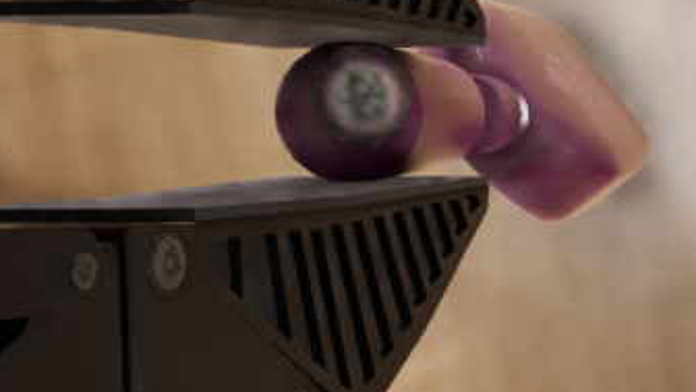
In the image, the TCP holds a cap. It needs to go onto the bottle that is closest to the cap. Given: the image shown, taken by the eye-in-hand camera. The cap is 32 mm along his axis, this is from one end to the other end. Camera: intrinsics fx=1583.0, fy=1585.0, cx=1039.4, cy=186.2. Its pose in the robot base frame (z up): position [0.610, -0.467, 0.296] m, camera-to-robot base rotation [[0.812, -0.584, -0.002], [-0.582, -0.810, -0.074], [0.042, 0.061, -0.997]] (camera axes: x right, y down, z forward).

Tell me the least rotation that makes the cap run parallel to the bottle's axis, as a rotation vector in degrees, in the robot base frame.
[1, -1, 0]

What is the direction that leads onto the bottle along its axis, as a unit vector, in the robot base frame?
[0.00, 0.00, -1.00]

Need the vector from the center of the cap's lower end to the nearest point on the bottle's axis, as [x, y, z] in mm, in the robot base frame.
[1.3, -1.4, 0.0]

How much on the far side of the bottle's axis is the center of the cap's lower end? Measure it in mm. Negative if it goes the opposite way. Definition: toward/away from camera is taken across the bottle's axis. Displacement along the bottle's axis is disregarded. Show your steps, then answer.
Leading end at (430,113), bottle at (464,114)
Gap along the axis ≈ 8.6 mm
Pushed straight on, it lands at (451,112)
Its miss has a component of 13.0 px away from the camera
Scale that way ≈ 7.01 px/mm
Offset = 13.0 / 7.01 = 1.9 mm
So: 1.9

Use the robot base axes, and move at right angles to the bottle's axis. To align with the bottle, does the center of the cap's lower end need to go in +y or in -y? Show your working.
Move down in the image ≈ 0.5 mm, along [-0.54, -0.84, 0.00]
Move away from the camera ≈ -1.9 mm, along [-0.84, 0.54, 0.00]
y: 0.5 × -0.84 + -1.9 × 0.54 = -1.4 mm
So: -y
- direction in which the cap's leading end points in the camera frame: [-0.05, -0.04, 1.00]
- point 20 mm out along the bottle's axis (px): (415,117)
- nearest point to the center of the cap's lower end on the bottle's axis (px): (444,115)
